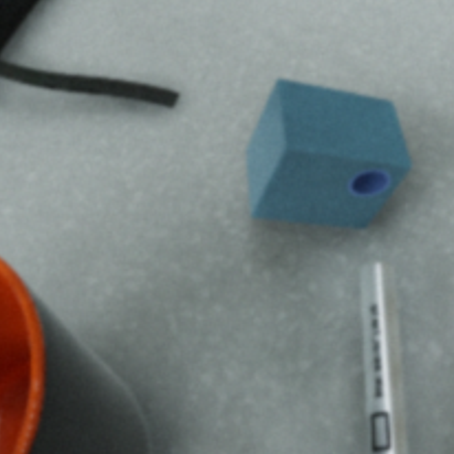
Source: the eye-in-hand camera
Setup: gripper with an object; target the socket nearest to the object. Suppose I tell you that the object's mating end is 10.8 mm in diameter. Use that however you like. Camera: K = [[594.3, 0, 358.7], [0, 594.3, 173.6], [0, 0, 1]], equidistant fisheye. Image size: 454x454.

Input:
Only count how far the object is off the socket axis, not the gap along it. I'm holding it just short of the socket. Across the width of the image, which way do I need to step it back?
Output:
To the right.
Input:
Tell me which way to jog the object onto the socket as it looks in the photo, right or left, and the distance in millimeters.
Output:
Right, 4 millimeters
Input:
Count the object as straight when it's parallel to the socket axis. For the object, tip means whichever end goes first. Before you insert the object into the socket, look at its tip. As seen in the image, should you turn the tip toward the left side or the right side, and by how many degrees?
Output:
The left side, 8 degrees
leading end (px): [377, 267]
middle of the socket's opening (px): [369, 183]
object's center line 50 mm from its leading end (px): [386, 423]
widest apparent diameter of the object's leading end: 34 px
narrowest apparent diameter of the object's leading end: 15 px
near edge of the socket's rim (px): [367, 172]
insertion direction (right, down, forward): [-0.18, -0.78, 0.60]
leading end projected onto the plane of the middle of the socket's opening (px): [358, 185]
